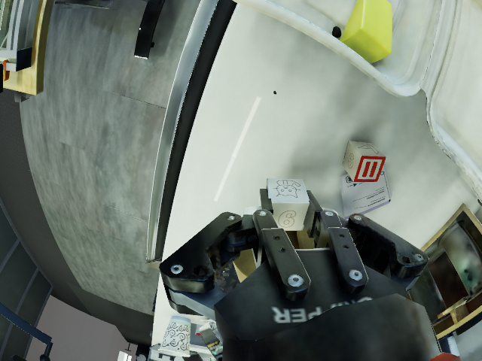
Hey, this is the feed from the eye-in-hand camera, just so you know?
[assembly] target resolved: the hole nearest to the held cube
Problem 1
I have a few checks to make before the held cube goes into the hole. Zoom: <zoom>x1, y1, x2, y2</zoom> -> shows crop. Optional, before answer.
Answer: <zoom>240, 180, 340, 280</zoom>
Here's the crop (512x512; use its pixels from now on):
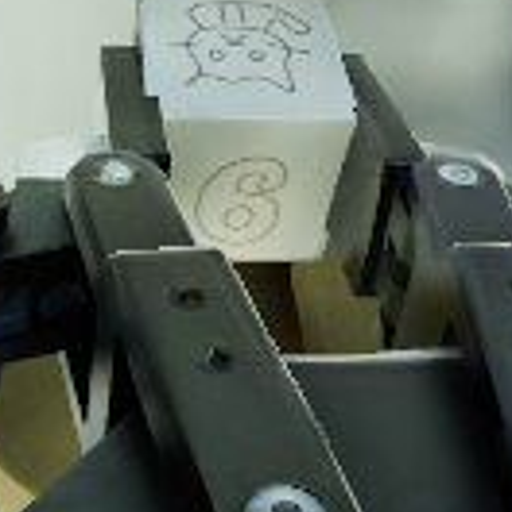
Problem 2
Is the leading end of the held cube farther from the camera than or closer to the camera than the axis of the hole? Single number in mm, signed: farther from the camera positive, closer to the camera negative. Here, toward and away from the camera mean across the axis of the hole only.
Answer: 4
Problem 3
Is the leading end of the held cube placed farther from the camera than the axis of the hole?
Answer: yes
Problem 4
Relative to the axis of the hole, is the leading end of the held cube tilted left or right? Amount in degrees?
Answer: 8.2° left
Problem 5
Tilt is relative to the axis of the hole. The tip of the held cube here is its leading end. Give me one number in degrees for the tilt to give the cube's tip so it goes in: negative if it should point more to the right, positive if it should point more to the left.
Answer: -8.2°
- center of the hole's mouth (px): (216, 300)
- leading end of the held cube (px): (218, 193)
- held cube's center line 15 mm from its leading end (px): (230, 125)
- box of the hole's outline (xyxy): [116, 221, 327, 387]
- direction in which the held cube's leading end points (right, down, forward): [0.00, 0.82, 0.58]
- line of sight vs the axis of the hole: 38.4°
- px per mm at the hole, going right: 5.7
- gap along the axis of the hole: 24 mm
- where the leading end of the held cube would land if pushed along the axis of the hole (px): (219, 284)
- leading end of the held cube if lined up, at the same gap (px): (215, 209)
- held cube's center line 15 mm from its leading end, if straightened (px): (216, 126)
